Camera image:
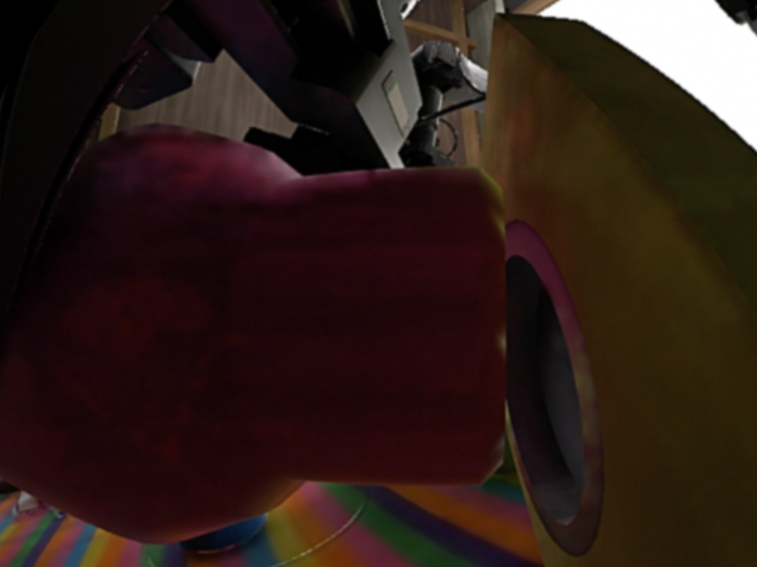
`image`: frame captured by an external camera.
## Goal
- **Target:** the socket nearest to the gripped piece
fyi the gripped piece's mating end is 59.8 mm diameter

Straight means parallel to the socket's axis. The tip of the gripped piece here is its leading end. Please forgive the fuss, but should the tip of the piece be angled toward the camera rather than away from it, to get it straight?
No
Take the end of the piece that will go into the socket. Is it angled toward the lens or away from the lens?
Toward the lens
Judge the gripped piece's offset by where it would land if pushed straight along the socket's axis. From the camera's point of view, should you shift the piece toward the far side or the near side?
The far side
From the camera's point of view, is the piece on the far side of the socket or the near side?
The near side
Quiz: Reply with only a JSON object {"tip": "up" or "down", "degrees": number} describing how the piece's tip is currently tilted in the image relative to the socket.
{"tip": "down", "degrees": 9}
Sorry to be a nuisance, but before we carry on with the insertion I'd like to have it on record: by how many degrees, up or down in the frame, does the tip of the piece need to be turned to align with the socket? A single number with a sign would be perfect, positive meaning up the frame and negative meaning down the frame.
+9°
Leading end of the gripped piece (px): (498, 326)
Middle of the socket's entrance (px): (529, 391)
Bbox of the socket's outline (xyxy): [497, 255, 583, 524]
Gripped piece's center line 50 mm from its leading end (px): (263, 330)
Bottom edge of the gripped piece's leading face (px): (500, 467)
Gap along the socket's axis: 7 mm
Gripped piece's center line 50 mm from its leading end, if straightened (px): (250, 366)
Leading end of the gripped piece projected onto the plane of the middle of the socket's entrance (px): (531, 321)
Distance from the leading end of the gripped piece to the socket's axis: 19 mm
